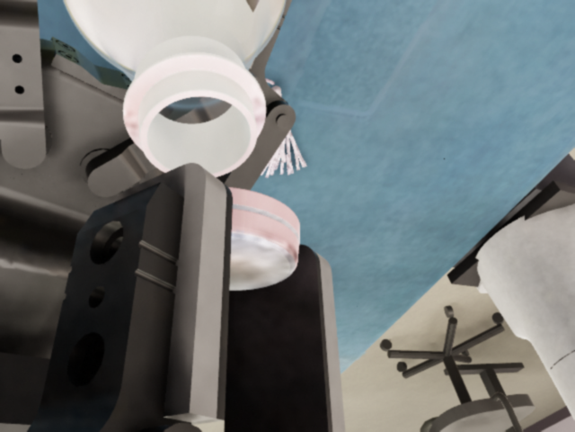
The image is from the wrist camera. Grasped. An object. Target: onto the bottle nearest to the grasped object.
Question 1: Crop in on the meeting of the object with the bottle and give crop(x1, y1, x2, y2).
crop(70, 10, 340, 280)
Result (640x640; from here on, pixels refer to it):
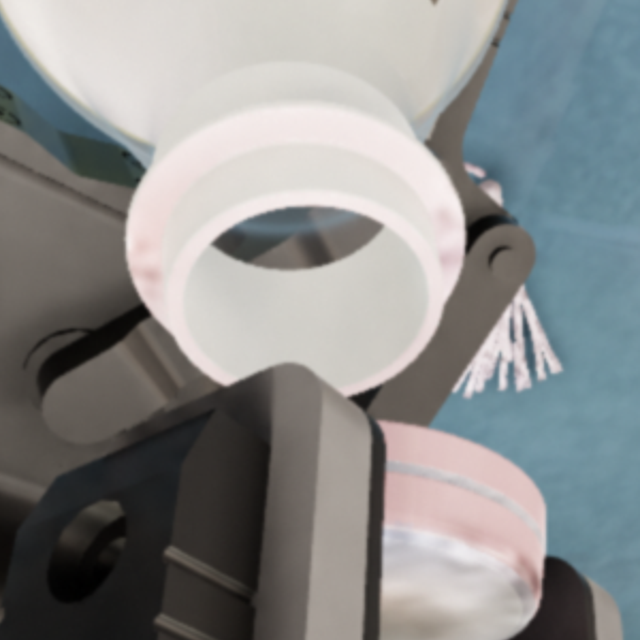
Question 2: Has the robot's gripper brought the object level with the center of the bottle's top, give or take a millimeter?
No
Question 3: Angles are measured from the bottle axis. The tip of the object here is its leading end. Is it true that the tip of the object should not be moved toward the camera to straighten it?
Yes
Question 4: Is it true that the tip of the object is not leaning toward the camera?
No
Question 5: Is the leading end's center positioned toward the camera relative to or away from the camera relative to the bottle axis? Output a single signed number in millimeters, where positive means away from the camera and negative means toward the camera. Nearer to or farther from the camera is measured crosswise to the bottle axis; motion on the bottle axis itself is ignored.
3.8
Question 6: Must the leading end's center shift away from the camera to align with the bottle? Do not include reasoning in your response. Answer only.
No
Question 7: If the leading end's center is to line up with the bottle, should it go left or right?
Left
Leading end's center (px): (372,510)
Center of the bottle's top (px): (309,307)
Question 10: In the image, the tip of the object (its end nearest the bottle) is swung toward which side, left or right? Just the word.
right
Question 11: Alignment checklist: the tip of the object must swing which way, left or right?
left
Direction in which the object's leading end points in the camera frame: [0.02, -0.87, 0.49]
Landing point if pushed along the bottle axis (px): (342,334)
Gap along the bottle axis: 21.3 mm
